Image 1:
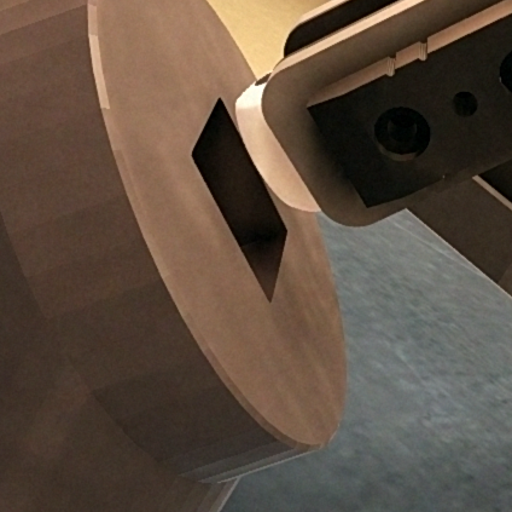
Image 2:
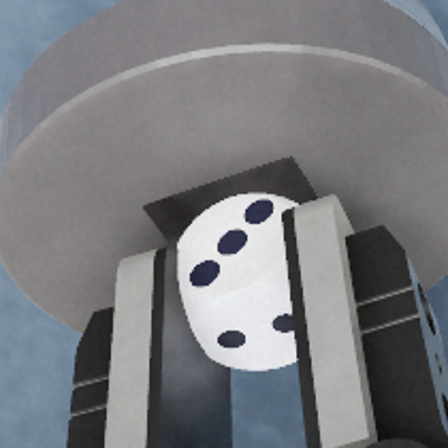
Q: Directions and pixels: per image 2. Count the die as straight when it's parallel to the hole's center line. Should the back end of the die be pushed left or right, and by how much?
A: Right, 3.1°

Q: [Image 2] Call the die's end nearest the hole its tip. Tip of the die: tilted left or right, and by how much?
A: Right by 3.1°

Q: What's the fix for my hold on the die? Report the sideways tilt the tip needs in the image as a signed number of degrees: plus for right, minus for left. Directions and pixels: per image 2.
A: -3.1°

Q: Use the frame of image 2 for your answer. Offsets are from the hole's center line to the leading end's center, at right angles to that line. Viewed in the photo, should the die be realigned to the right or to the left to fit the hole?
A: Left

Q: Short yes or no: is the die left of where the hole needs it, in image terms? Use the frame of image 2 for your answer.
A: No

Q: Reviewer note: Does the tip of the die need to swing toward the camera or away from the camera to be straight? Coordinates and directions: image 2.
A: The tip needs to swing 6.2° toward the camera.

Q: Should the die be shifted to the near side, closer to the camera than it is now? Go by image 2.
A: No
